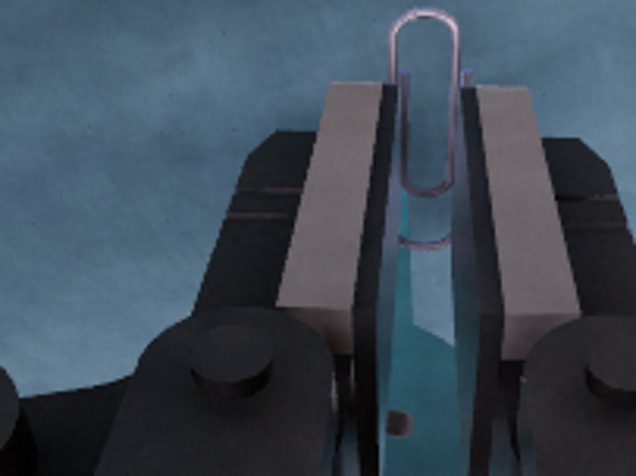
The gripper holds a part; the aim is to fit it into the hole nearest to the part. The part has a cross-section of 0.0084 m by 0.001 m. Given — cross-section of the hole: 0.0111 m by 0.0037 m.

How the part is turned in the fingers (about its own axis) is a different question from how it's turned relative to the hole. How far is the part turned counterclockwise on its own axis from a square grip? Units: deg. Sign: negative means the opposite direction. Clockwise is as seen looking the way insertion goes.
+5

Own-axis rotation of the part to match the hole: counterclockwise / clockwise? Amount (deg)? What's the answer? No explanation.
Clockwise, 4°

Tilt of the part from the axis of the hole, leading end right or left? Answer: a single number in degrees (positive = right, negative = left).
+12

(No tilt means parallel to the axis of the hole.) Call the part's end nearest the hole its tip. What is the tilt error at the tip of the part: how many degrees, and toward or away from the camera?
5° toward the camera

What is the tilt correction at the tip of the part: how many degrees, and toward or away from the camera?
5° away from the camera

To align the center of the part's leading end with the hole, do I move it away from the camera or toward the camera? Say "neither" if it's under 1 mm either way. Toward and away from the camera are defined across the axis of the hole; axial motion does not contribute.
Toward
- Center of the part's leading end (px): (425, 250)
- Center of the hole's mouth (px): (364, 419)
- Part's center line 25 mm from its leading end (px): (429, 41)
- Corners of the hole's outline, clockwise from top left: (322, 401), (408, 413), (408, 436), (319, 424)
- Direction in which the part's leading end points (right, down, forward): [-0.03, 0.86, 0.50]

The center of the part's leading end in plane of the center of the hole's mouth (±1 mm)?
No
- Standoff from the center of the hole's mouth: 25.0 mm
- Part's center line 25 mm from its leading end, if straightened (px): (478, 61)
